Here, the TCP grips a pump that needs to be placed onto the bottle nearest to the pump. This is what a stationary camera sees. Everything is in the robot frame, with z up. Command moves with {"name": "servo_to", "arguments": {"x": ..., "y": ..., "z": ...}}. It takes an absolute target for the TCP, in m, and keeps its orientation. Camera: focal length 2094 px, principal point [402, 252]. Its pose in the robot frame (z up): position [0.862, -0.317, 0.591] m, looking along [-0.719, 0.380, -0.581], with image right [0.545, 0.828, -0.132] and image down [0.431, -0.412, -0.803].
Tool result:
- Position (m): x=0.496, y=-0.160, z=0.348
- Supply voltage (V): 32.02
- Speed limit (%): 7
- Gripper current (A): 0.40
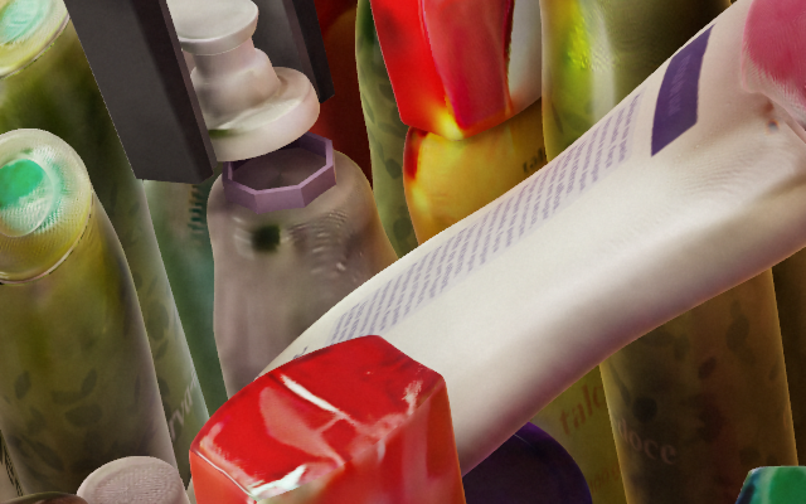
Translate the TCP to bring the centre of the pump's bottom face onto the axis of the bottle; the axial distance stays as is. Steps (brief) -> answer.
Now at x=0.496, y=-0.160, z=0.348
Move by x=0.006, y=0.001, z=0.000
x: 0.496 + 0.006 = 0.502
y: -0.160 + 0.001 = -0.159
z: 0.348 + 0.000 = 0.348
Final answer: {"name": "servo_to", "arguments": {"x": 0.502, "y": -0.159, "z": 0.348}}
